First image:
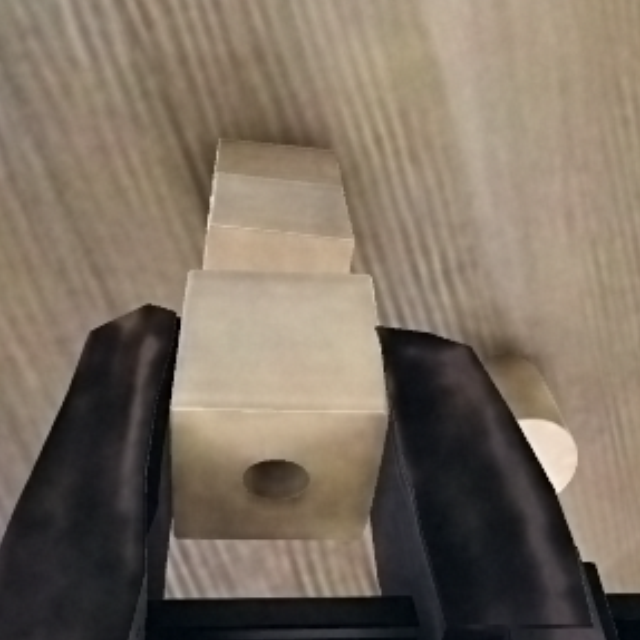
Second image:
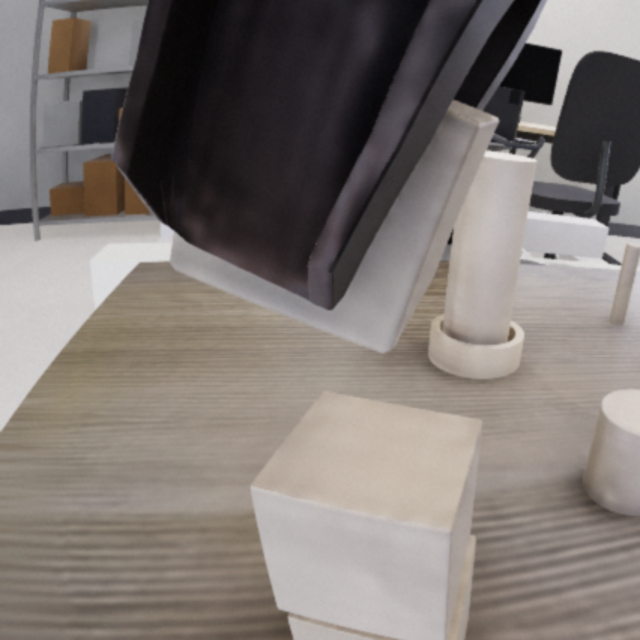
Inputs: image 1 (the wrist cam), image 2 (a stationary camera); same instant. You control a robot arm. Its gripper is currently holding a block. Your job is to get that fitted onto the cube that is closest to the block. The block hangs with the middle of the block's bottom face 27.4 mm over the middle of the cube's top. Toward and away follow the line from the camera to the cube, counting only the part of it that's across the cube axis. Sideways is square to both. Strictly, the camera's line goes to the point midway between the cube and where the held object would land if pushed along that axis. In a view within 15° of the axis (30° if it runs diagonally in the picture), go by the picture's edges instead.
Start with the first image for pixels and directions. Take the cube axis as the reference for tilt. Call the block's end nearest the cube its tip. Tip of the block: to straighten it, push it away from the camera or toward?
Away
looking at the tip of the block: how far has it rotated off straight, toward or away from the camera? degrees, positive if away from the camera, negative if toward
-14°
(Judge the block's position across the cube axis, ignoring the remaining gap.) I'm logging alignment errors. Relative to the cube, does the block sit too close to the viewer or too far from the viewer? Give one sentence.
It sits too close to the viewer.
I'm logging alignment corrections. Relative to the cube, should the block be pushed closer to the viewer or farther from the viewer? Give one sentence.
It should be pushed farther from the viewer.
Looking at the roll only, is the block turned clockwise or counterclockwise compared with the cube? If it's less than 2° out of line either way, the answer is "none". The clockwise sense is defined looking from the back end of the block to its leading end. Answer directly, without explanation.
counterclockwise
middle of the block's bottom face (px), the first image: [274, 334]
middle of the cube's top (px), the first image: [273, 299]
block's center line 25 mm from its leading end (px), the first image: [274, 465]
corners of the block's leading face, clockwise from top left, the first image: [187, 262], [372, 270], [350, 395], [186, 391]
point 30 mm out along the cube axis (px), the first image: [275, 392]
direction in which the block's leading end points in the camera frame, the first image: [-0.05, -0.56, 0.83]
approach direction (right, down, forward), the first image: [-0.08, -0.34, 0.94]
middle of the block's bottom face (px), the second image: [312, 273]
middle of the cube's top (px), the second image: [375, 449]
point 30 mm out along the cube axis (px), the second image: [382, 261]
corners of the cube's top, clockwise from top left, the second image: [322, 387], [484, 418], [454, 531], [246, 485]
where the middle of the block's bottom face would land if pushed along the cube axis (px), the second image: [316, 441]
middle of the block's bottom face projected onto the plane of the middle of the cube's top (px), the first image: [272, 257]
